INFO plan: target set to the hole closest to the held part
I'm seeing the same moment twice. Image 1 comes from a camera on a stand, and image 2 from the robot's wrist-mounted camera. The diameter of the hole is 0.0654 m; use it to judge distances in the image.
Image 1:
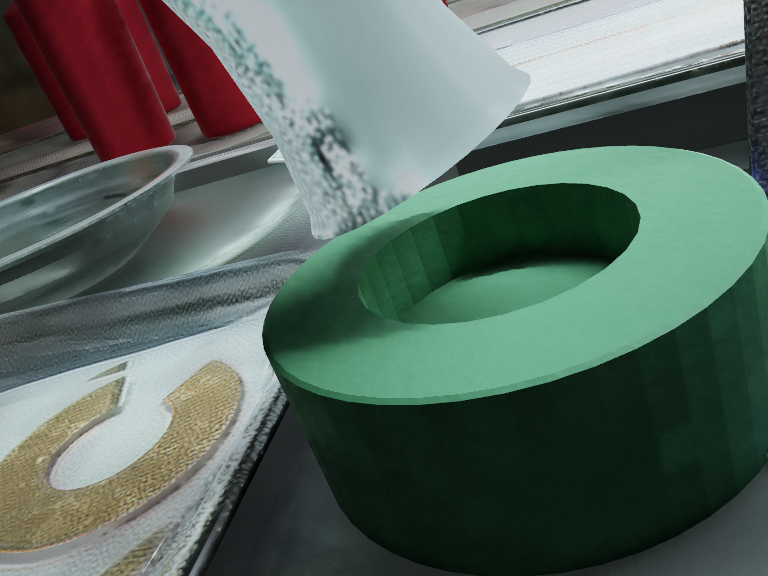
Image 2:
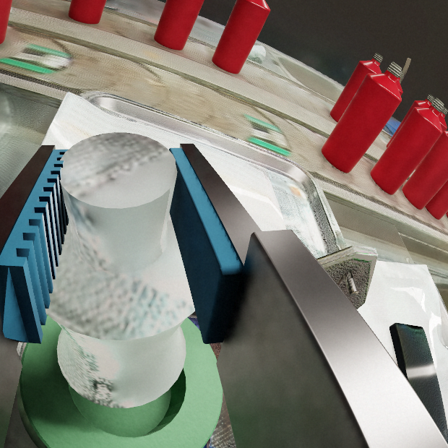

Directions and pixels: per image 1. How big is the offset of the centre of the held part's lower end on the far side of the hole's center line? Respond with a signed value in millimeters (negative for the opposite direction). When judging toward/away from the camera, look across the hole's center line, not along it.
11
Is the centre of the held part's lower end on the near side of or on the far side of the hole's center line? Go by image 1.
Far side
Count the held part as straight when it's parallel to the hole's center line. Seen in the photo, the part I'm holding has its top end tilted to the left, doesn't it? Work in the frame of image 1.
Yes
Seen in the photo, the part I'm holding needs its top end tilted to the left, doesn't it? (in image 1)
No
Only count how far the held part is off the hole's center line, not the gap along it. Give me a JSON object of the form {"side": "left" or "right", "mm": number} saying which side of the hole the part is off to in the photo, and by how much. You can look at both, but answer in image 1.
{"side": "left", "mm": 10}
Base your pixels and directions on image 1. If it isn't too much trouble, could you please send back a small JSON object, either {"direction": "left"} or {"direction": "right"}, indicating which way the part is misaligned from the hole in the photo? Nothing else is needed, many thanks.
{"direction": "left"}
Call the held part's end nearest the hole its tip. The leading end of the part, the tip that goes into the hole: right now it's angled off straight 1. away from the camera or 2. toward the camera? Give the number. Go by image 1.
2
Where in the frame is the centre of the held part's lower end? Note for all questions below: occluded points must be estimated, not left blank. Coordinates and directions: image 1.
(415,153)
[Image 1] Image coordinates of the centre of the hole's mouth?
(491,245)
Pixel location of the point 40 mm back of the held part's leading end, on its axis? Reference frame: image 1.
(308,5)
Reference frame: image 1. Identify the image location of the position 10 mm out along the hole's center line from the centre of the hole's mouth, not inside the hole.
(479,206)
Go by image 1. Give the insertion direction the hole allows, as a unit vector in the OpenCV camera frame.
[0.32, 0.85, 0.41]
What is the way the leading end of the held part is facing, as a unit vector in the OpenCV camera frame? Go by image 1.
[0.59, 0.74, 0.32]
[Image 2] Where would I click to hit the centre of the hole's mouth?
(129,378)
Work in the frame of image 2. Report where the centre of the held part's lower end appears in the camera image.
(121,346)
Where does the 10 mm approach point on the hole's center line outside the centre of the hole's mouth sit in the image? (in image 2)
(136,373)
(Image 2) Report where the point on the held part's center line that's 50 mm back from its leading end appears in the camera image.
(120,298)
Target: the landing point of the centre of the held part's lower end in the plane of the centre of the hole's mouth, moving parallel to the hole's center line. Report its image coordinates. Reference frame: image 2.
(108,360)
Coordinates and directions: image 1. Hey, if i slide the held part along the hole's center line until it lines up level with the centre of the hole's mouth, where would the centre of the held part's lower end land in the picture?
(444,241)
